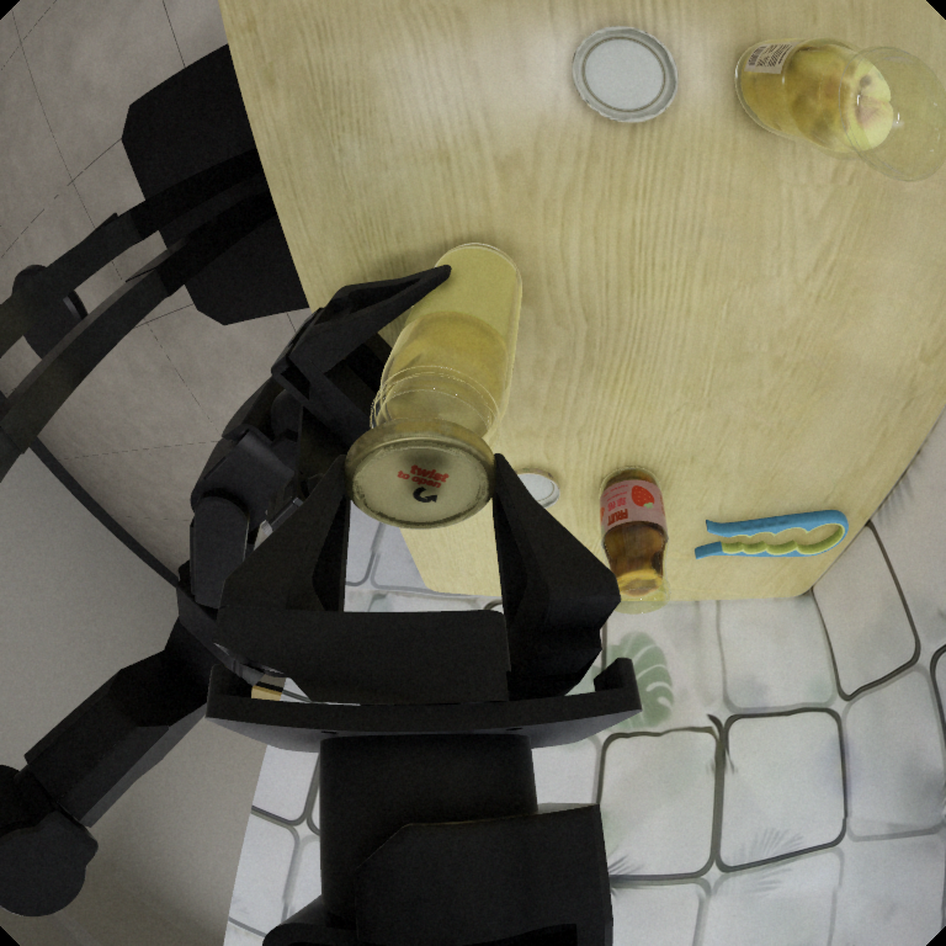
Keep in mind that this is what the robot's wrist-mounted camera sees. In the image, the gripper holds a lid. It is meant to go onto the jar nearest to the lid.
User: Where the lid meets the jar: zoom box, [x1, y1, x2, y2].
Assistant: [300, 330, 570, 600]
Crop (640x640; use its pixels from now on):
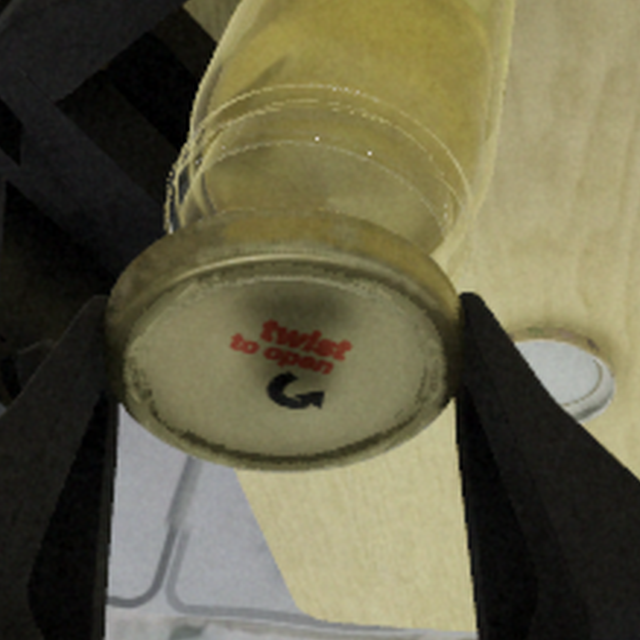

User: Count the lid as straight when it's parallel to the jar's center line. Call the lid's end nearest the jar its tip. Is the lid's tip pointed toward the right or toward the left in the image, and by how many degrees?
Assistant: Toward the left, 11.5°

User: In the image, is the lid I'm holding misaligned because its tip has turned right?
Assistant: No

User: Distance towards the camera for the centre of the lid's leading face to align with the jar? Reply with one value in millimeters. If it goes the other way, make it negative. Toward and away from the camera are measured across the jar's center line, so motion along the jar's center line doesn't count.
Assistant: +2.5

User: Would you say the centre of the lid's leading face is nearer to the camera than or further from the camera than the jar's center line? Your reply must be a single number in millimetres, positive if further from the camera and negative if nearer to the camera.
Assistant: +2.5

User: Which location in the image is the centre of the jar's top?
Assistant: (310, 253)

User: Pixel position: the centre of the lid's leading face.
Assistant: (284, 336)

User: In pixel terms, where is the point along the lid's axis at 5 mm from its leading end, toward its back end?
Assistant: (284, 361)

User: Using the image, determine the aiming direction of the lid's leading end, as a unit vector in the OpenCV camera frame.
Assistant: [-0.07, -0.76, 0.64]
